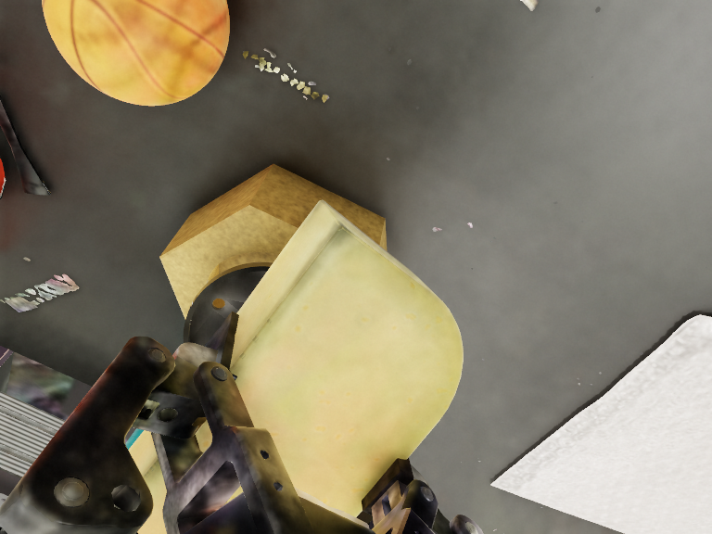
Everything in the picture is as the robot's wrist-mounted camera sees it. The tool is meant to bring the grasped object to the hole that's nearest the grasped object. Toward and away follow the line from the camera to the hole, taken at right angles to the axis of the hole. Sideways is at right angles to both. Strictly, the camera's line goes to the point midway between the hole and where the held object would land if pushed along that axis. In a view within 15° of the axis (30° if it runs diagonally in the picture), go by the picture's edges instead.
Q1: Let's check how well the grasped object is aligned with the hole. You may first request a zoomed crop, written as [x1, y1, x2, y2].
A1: [50, 114, 470, 534]
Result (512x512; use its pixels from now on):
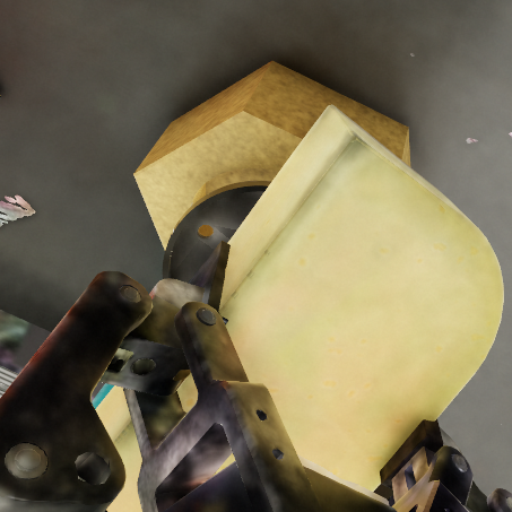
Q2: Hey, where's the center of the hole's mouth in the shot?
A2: (274, 237)
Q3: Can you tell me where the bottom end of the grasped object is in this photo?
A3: (258, 265)
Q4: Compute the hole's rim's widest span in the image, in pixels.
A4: 176 px
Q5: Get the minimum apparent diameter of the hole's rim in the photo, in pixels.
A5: 118 px
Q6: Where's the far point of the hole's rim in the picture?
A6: (253, 287)
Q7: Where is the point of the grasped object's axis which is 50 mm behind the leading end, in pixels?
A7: (258, 335)
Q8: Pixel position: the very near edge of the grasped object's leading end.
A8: (284, 182)
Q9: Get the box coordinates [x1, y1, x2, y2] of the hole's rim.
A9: [189, 168, 359, 295]
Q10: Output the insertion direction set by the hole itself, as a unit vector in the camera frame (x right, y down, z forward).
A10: [0.16, -0.63, 0.76]
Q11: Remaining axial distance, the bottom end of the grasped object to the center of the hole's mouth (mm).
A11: 18.7 mm
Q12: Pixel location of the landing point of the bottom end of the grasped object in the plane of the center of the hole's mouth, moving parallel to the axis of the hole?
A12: (272, 231)
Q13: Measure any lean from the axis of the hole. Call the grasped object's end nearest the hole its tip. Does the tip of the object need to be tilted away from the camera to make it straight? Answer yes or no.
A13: no
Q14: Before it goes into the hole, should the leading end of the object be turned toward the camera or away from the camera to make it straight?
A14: toward
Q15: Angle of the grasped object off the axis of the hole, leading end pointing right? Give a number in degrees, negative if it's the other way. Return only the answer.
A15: -9
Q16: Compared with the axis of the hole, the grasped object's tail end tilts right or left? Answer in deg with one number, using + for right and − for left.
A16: 9
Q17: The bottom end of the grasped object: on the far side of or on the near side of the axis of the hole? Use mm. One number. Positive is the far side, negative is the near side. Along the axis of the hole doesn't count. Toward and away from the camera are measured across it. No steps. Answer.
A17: -2.8
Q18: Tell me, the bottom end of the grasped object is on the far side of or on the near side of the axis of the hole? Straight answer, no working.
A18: near side
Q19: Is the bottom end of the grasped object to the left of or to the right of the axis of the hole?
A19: left
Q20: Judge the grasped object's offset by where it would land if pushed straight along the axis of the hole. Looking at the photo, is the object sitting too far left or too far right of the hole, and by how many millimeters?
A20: Too far left, 1.4 mm
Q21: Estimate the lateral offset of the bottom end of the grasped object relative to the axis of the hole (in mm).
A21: 3.1 mm
